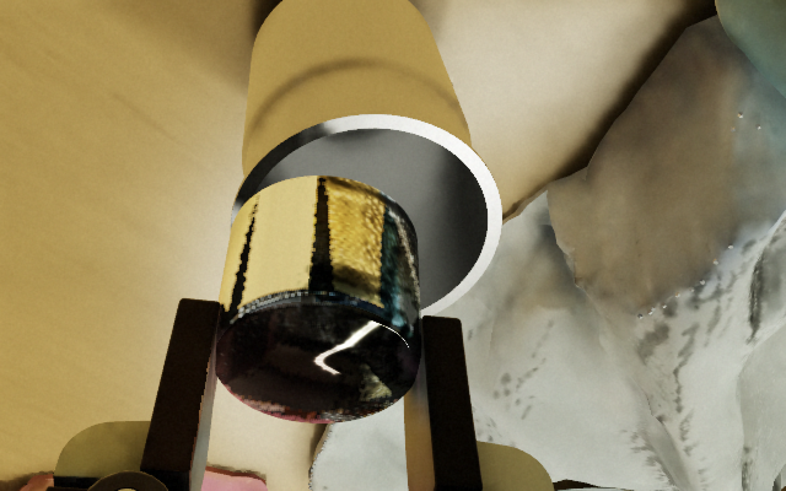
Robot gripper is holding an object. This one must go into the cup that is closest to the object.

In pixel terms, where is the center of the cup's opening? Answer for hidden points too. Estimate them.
[367, 233]
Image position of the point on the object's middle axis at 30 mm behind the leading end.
[316, 367]
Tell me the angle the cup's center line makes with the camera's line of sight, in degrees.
37°
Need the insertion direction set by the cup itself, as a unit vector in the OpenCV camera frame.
[-0.10, -0.61, 0.78]
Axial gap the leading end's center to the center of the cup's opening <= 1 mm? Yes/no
No
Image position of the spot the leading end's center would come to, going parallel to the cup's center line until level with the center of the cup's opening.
[322, 218]
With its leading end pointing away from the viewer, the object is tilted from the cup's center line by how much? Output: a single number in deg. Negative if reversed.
-8
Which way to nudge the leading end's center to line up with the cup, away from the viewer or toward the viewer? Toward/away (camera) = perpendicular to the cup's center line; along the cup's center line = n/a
Away
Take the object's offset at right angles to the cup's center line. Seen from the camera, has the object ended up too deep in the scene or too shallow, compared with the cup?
Too shallow
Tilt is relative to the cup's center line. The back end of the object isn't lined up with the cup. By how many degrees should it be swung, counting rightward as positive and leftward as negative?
+6°
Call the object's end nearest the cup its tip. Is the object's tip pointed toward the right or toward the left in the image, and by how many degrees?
Toward the right, 6°
